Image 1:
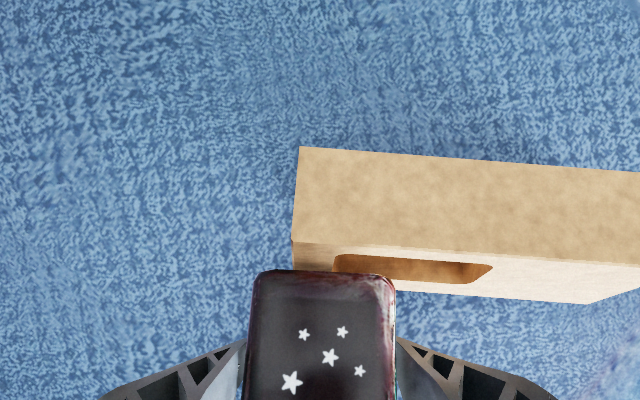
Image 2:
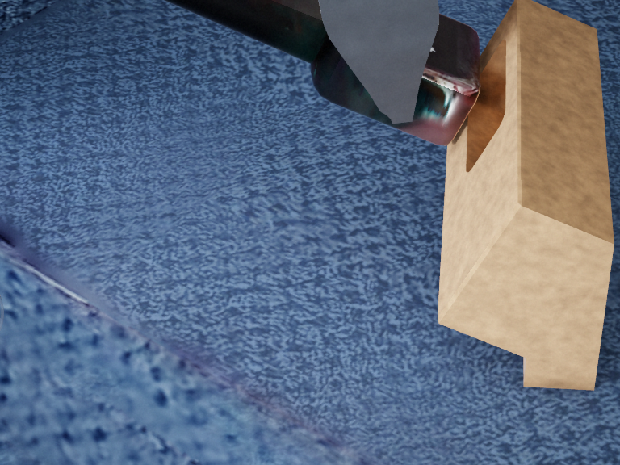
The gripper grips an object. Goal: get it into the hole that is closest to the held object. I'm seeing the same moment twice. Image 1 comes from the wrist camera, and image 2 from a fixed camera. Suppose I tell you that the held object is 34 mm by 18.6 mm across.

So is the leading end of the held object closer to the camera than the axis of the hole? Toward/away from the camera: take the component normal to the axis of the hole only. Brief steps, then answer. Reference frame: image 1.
Image 1: leading end at [324, 279], hole at [407, 270]
Image 2: leading end at [463, 88], hole at [486, 104]
Let g be the gap along the axis, d the offset away from image 1's camera, and s the offset to the right in image 1
s ≈ -20.1 mm
In image 1 it looks 2.8 mm out along the axis: 0.97 g + 0.26 d + 0.02 s = 2.8
In image 2 it looks -1.5 mm across the axis (down is positive): 0.91 d + 0.42 s = -1.5
Solving: g = 1.3 mm, d = 7.6 mm
Answer: no
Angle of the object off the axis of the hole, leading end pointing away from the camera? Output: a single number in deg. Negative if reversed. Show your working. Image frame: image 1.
Leading end at [324, 279]
20 mm back along its center line: [320, 363]
If it were straight, that would be at [318, 363]
The difference has a component of 0.1 px farther from the camera
At about 0.47 px/mm, that's 0.1 / 0.47 = 0.2 mm
Its back end leans asin(0.2 / 20) = 1° that way, so its leading end points closer to the camera
Answer: -1
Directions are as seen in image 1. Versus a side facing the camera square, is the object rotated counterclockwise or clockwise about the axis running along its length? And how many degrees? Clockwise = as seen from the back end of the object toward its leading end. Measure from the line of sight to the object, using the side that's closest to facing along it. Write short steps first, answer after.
Across its leading end, its midline runs from [259, 276] to [389, 282]
Square to the camera, that would run from [259, 276] to [389, 282]
So it's rolled about 0°
Answer: 0 deg
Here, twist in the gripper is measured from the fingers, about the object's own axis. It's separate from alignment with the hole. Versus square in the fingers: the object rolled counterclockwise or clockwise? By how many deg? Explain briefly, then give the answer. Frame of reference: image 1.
Across its leading end, its midline runs from [259, 276] to [389, 282]
Square in the fingers, that would run from [259, 276] to [389, 282]
So it's rolled about 0°
Answer: 0 deg
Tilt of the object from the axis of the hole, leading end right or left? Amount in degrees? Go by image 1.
left, 1 deg
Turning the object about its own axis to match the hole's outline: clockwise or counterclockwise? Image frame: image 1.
clockwise
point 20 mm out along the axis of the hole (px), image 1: [408, 360]
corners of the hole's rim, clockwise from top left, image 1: [336, 252], [498, 265], [468, 285], [330, 274]
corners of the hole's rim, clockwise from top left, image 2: [506, 33], [505, 117], [465, 178], [468, 93]
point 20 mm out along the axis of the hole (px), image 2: [410, 72]
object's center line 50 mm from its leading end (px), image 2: [279, 13]
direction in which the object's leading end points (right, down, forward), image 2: [0.92, 0.35, 0.19]
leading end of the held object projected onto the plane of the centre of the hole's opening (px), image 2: [468, 90]
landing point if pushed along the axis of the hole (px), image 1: [324, 274]
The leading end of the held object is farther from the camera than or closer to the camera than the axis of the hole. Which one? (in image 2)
farther
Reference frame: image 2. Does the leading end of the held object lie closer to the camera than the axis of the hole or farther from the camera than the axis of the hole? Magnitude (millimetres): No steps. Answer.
farther, 21.5 mm
